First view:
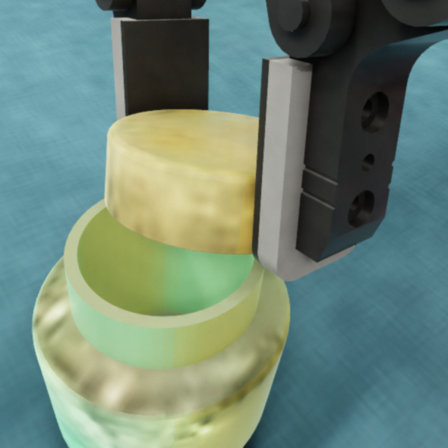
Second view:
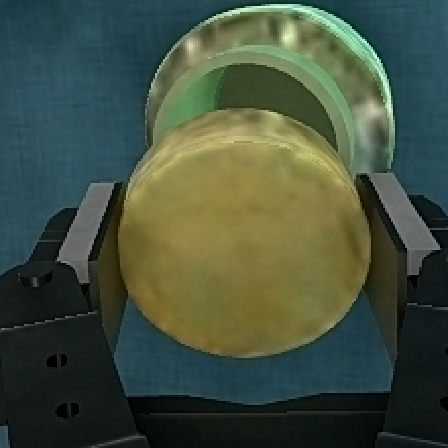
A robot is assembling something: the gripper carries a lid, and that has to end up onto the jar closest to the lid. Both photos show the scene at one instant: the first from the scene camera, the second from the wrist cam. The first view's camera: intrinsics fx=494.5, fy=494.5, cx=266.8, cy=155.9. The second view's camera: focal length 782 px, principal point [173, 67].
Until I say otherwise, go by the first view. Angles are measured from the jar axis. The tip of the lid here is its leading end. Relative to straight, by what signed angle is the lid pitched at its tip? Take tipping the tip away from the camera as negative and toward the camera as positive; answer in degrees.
+17°
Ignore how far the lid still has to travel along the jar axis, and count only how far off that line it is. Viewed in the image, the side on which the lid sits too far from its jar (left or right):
Right
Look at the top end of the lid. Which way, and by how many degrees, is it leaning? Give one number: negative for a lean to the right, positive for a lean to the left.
-2°
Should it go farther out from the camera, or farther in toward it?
Farther in toward the camera, 6.2 mm.
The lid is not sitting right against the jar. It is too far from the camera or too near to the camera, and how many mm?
Too far from the camera, by 6.2 mm.
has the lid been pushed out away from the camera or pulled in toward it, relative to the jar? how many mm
pushed out away from the camera, 6.2 mm
